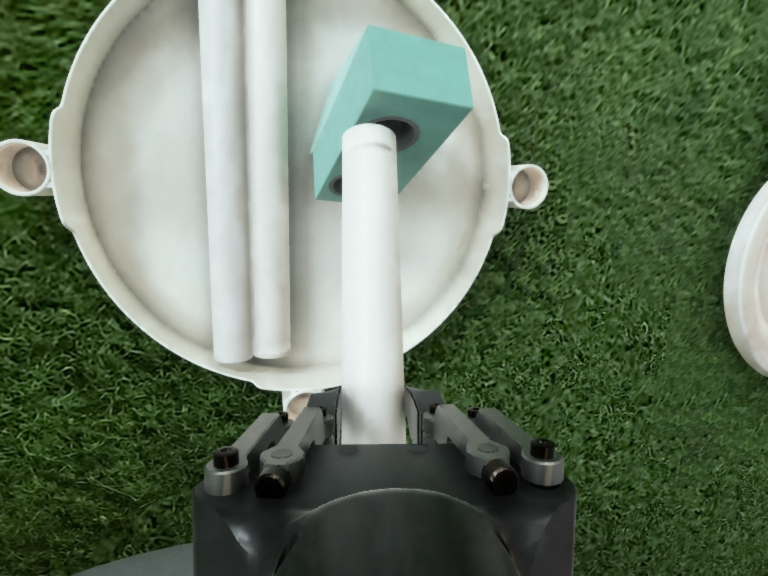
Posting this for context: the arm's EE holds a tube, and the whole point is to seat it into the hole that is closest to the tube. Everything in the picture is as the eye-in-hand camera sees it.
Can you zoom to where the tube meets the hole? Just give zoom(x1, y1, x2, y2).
zoom(230, 10, 530, 310)
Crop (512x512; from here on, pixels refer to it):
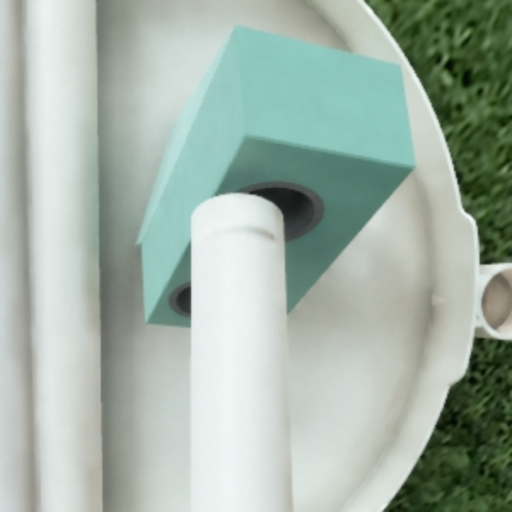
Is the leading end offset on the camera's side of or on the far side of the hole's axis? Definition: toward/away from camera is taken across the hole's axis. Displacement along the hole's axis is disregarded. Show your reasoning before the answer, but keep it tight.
Leading end at (237, 220), hole at (270, 215)
Gap along the axis ≈ 6.2 mm
Pushed straight in, it lands at (236, 203)
Its miss has a component of 14.8 px towards the camera
Scale that way ≈ 1.77 px/mm
Offset = 14.8 / 1.77 = 8.4 mm
Final answer: Camera's side
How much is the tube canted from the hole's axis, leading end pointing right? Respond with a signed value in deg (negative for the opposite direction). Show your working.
Leading end at (237, 220)
50 mm back along its center line: (239, 364)
If it were straight, that would be at (249, 364)
The difference has a component of 9.4 px left
At about 3.29 px/mm, that's 9.4 / 3.29 = 2.9 mm
Its tail end leans asin(2.9 / 50) = 3° that way, so its leading end points right
Final answer: 3
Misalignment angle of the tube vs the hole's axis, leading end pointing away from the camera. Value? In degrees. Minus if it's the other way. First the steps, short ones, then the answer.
If it were straight, the tube would be seen about 57° from end-on
It's seen about 57° from end-on
Its tail end leans 57 - 57 = 0°
Final answer: 0
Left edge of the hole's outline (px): (224, 219)
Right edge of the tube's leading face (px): (283, 218)
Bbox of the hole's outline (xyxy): [225, 187, 315, 240]
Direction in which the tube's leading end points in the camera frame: [-0.02, -0.96, 0.27]
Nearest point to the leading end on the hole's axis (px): (271, 231)
